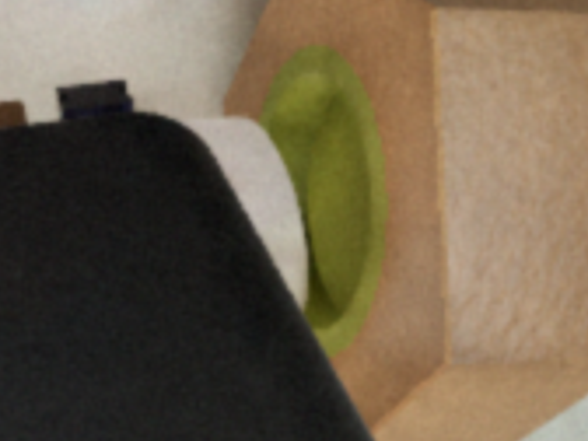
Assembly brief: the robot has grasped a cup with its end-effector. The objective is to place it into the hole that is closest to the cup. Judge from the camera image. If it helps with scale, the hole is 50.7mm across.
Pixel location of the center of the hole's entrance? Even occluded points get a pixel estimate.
(308,202)
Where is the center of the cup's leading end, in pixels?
(261,225)
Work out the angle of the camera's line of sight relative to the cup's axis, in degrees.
70°
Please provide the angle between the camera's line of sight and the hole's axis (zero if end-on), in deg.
65°
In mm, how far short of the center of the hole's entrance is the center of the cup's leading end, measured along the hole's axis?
9 mm
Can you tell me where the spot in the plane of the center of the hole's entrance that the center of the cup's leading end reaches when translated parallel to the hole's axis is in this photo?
(304,225)
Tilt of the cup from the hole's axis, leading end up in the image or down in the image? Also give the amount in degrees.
Up, 10°
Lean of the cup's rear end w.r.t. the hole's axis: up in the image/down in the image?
Down
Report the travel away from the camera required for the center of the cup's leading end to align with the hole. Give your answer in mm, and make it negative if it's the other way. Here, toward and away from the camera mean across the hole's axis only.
-2
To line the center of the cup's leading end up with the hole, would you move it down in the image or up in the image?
Up
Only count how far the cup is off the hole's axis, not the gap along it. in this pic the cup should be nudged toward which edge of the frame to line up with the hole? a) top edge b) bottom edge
a
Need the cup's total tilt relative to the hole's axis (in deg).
10°
